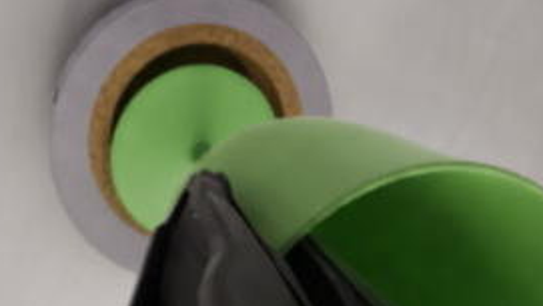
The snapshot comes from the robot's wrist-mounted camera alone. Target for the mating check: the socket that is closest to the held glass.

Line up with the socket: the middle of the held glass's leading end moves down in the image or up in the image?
Up

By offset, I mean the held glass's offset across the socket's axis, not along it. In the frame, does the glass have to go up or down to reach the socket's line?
It has to go up in the frame.

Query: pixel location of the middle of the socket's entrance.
[201, 133]

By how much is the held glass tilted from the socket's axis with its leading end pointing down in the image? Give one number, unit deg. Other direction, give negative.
0

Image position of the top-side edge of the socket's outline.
[201, 43]

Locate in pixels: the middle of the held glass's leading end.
[197, 150]

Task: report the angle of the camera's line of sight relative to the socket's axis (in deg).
18°

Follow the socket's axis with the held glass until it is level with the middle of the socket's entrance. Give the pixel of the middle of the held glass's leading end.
[196, 148]

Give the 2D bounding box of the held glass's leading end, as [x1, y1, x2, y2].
[110, 64, 278, 238]

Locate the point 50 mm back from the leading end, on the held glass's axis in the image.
[231, 188]

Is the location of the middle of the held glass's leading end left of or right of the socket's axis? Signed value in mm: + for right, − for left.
-2.3

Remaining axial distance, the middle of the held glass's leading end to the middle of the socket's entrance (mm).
Can't tell exactly at this size: roughly 0 to 13 mm. A closer look would settle it.
